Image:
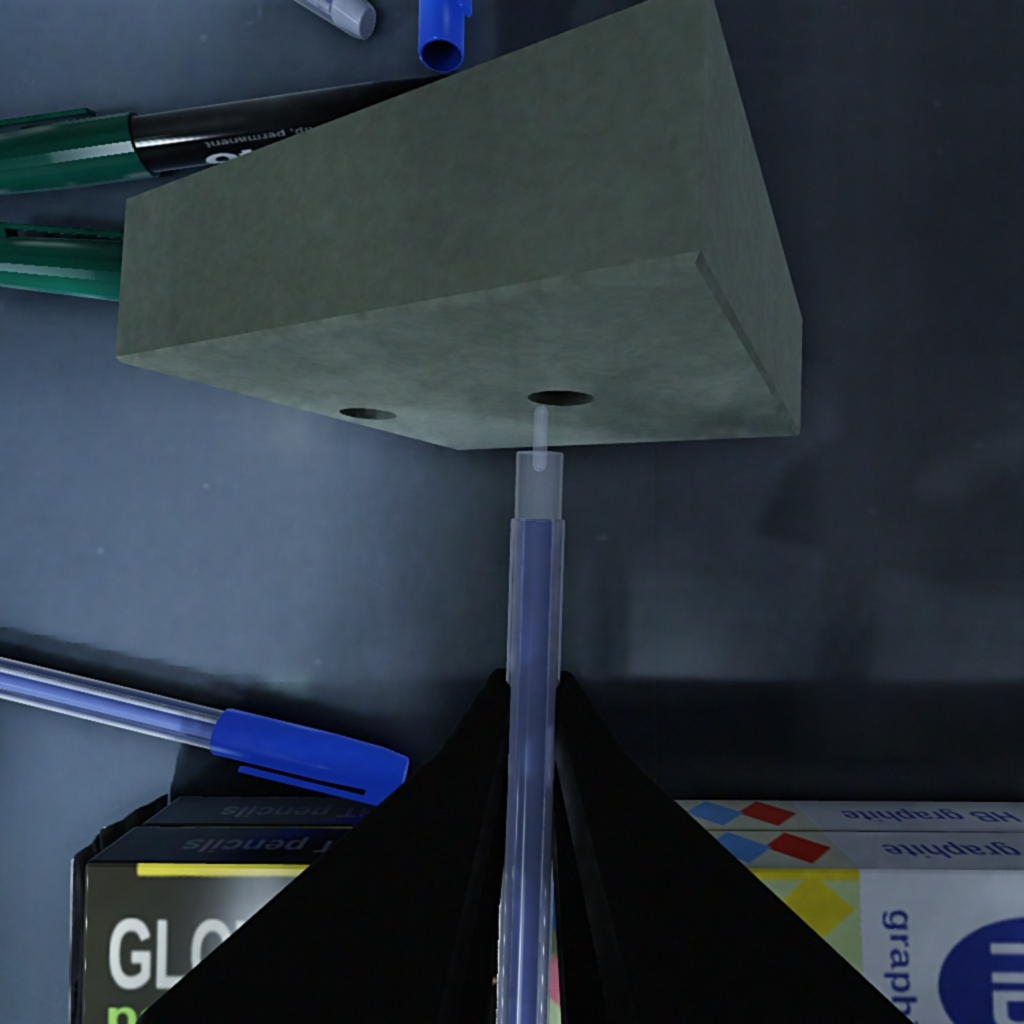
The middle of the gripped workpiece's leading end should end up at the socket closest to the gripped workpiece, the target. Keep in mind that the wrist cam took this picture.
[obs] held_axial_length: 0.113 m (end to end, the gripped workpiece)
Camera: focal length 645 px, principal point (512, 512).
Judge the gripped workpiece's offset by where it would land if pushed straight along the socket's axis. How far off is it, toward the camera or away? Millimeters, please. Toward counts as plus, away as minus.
-4.4 mm
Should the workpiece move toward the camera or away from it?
toward
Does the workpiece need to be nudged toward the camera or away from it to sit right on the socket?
Toward it
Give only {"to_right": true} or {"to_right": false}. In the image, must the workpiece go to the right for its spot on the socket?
{"to_right": true}
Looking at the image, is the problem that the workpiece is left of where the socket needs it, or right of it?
It's left of it.
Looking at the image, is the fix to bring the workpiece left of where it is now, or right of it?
The fix is to bring it right.
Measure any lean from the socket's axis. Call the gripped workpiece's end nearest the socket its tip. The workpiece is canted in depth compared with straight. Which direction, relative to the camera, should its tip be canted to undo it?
Away from the camera
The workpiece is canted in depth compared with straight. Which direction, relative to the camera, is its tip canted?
Toward the camera
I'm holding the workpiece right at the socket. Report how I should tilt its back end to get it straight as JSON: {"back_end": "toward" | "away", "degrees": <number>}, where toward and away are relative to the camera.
{"back_end": "toward", "degrees": 3.3}
